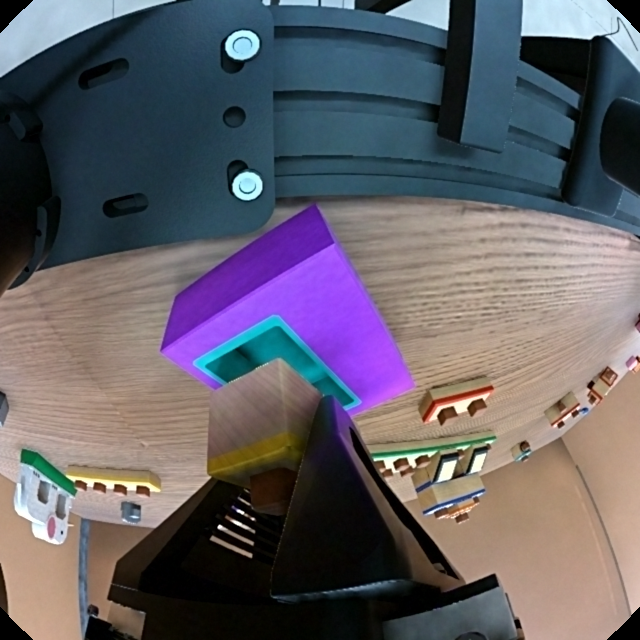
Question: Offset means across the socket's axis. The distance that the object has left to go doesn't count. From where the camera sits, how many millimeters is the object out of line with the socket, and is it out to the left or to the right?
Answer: 0.7 mm, to the right
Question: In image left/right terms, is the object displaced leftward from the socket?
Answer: No
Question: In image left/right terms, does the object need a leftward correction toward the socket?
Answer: Yes
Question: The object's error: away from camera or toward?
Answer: Toward the camera.
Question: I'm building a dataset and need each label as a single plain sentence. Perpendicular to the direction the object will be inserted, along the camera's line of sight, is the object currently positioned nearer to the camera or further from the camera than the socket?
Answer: It is positioned nearer to the camera.
